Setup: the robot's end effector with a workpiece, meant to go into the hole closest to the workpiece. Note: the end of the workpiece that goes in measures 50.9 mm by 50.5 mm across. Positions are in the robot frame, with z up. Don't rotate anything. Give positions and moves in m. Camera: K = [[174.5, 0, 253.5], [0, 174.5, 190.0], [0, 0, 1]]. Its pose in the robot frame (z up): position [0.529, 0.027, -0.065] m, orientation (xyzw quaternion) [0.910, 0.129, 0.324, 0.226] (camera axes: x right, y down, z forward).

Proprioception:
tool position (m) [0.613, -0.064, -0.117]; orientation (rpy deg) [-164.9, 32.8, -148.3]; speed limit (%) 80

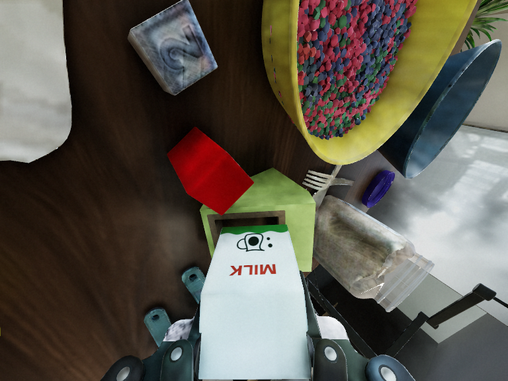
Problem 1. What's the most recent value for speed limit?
80%
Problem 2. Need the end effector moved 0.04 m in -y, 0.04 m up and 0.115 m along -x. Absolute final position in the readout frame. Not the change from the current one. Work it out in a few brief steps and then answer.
Now at [0.613, -0.064, -0.117]
Move by [-0.115, -0.040, 0.040]
x: 0.613 - 0.115 = 0.498
y: -0.064 - 0.040 = -0.104
z: -0.117 + 0.040 = -0.077
So: [0.498, -0.104, -0.077]
